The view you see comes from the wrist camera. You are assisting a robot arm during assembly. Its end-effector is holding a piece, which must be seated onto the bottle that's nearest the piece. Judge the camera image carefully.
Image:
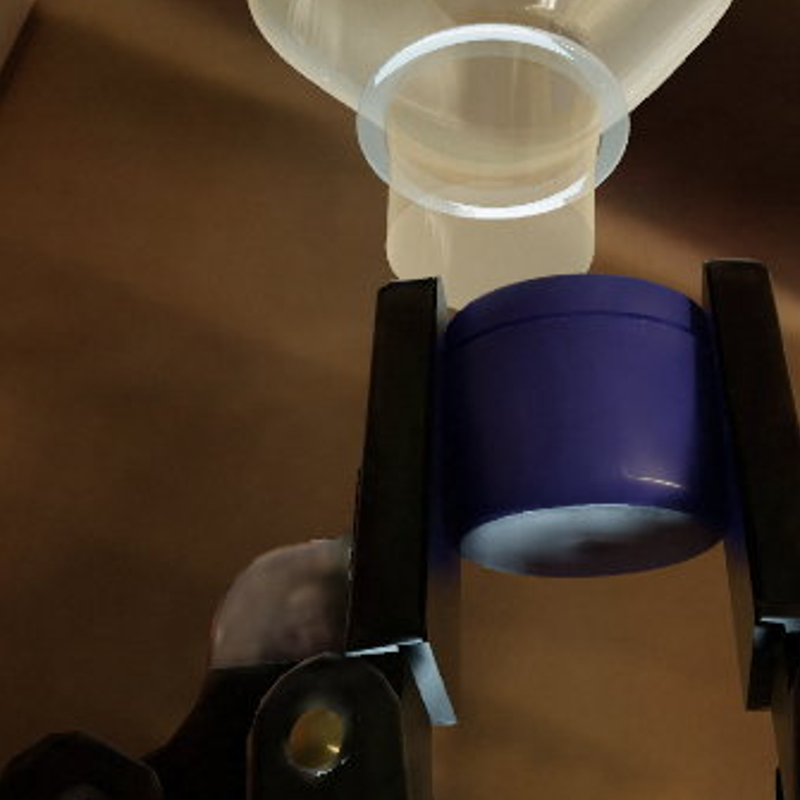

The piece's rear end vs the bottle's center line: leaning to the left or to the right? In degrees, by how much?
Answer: right, 1°
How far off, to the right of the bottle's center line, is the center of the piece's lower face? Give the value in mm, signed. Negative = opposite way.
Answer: 9.2
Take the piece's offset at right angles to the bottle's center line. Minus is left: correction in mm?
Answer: -9.2 mm
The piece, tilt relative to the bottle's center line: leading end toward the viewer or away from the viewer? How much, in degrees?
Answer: toward, 10°
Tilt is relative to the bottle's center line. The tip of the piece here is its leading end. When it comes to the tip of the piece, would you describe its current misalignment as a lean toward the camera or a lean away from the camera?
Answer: Toward
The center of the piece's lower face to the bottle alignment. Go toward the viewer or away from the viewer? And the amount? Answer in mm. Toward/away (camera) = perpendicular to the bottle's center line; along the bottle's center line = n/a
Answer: toward, 6.0 mm
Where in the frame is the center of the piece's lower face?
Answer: (576, 331)
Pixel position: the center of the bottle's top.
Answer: (491, 251)
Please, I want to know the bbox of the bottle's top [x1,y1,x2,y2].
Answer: [387, 182, 594, 312]
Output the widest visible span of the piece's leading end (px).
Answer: 268 px
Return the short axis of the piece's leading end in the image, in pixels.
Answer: 113 px
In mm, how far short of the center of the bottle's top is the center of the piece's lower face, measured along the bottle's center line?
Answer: 6.4 mm
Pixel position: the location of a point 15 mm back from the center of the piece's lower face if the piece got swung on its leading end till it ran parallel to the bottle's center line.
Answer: (582, 461)
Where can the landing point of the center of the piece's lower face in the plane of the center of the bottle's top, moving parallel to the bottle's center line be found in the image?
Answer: (574, 283)
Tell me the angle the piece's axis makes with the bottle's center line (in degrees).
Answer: 10°
